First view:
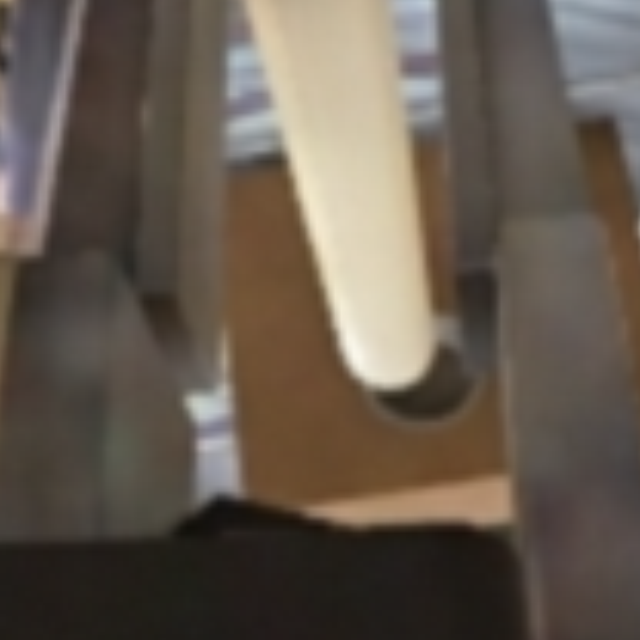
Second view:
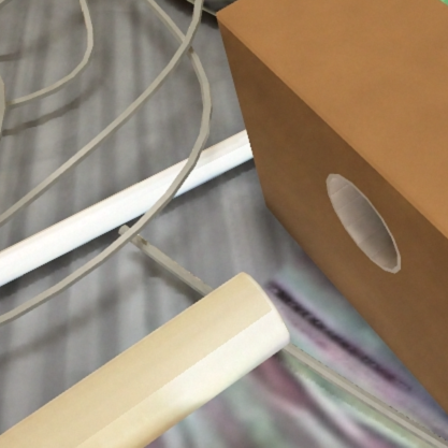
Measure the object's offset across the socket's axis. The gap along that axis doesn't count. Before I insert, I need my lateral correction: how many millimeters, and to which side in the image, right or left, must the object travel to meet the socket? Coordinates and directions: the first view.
5 mm, right

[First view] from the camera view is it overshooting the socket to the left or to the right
to the left

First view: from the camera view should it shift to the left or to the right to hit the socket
to the right

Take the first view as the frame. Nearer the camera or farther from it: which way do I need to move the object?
Farther from it.

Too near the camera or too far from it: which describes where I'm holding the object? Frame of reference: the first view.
Too near the camera.
